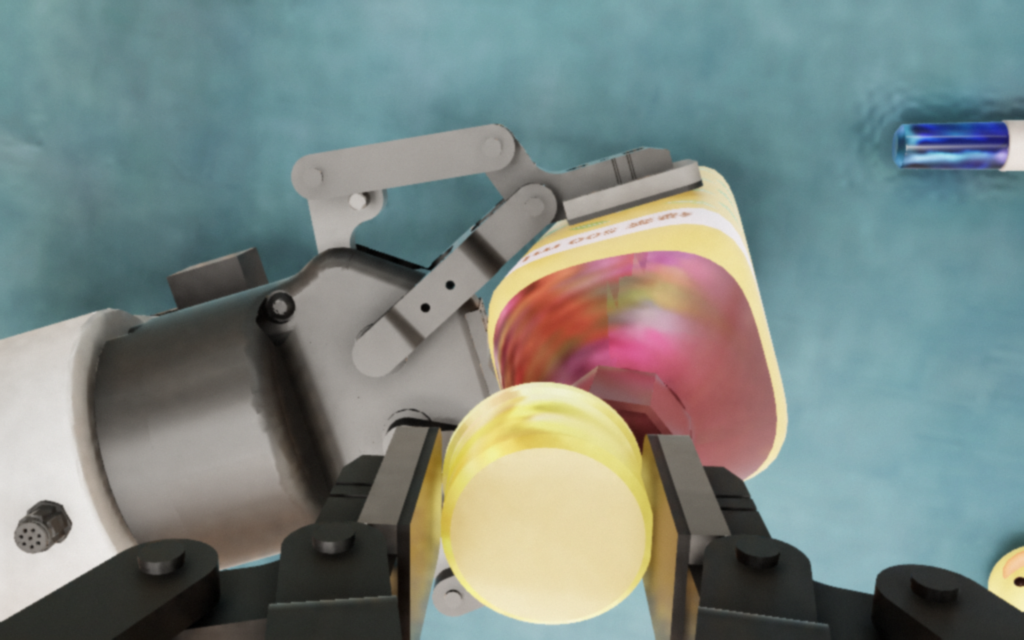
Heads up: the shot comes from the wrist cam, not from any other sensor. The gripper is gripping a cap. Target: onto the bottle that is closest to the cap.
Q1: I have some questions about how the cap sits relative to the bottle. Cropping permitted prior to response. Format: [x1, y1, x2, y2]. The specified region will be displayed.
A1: [340, 180, 800, 640]
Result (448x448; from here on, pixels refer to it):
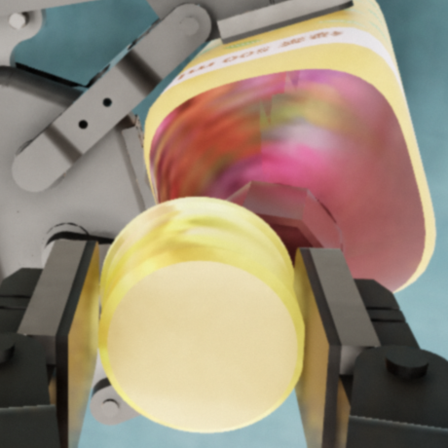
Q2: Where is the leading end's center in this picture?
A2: (197, 286)
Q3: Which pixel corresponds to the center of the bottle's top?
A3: (262, 284)
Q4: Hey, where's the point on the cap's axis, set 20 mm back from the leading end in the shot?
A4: (198, 339)
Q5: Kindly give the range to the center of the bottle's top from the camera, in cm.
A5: 17.6 cm
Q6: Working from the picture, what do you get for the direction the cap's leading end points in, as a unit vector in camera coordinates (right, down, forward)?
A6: [0.02, -0.25, 0.97]
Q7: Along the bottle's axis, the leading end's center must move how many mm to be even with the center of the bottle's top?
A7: 6.4 mm
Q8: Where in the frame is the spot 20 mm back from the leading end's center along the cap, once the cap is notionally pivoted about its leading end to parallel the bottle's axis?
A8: (177, 337)
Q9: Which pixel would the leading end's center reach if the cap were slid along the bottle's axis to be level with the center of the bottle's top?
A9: (203, 272)
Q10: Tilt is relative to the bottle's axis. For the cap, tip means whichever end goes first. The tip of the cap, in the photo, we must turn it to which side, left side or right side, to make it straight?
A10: right
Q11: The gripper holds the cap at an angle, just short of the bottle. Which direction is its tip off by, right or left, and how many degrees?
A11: Left, 9.0 degrees
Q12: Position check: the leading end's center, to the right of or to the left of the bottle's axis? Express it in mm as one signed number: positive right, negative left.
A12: -10.5
